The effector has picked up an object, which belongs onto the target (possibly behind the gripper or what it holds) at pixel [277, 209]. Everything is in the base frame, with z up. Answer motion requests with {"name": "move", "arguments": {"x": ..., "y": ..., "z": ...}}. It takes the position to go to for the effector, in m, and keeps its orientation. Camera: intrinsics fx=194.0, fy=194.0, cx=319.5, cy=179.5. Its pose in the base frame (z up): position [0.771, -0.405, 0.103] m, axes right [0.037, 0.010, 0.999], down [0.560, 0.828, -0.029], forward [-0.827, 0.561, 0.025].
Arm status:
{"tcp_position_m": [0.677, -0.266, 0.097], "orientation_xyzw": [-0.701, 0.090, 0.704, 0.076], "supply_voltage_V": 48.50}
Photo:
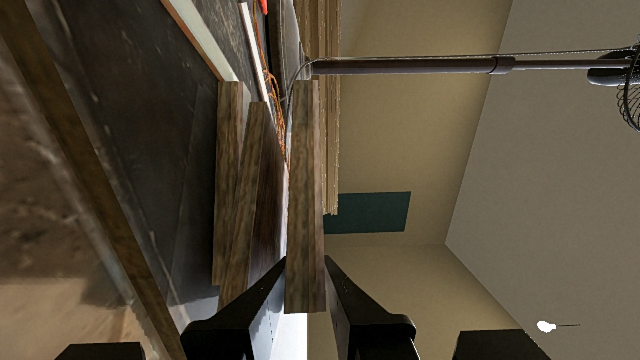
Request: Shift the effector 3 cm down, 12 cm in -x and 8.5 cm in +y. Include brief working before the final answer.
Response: Now at [0.677, -0.266, 0.097]
Move by [-0.120, 0.085, -0.030]
x: 0.677 - 0.120 = 0.557
y: -0.266 + 0.085 = -0.181
z: 0.097 - 0.030 = 0.067
So: {"name": "move", "arguments": {"x": 0.557, "y": -0.181, "z": 0.067}}
